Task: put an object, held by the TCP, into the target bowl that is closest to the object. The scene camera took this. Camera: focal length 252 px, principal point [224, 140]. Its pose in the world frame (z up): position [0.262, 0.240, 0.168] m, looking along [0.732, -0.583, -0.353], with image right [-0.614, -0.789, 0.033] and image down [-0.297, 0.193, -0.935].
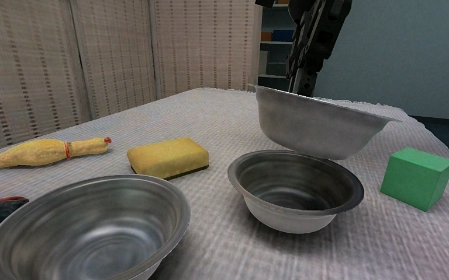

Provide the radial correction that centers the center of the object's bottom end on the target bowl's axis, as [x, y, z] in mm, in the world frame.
[9.6, -2.2, 0.0]
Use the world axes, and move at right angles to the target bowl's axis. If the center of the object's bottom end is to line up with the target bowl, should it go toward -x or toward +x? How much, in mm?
+x, 9.6 mm
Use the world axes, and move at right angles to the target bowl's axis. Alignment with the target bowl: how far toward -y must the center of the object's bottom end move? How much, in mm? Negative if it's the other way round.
+2.2
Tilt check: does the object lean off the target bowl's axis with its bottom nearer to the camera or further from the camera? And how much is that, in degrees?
Nearer, 11 deg
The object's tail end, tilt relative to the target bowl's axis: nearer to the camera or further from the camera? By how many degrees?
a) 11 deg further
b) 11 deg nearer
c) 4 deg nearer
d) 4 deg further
a
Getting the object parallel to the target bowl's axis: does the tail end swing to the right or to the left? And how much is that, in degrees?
Left, 9 deg
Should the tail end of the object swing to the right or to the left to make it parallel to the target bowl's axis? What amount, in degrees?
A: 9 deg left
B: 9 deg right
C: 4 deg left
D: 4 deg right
A
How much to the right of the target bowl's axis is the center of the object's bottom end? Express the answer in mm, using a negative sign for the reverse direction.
+6.8
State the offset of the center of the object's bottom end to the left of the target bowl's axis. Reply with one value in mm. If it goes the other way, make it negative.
-6.8
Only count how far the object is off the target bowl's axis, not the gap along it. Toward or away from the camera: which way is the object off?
Toward the camera
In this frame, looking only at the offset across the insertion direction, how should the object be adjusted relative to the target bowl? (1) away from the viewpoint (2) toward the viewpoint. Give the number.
1
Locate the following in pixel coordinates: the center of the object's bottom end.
[303, 147]
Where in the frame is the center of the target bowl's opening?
[291, 174]
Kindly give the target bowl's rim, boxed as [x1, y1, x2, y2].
[234, 152, 355, 210]
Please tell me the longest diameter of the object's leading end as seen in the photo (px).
79 px
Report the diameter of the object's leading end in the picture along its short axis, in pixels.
13 px
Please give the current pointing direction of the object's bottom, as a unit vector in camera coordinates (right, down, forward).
[-0.23, 0.95, 0.22]
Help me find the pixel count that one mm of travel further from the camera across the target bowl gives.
0.4
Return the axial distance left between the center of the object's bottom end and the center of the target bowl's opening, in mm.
34.6 mm
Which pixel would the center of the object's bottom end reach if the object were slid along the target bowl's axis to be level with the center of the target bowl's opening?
[298, 179]
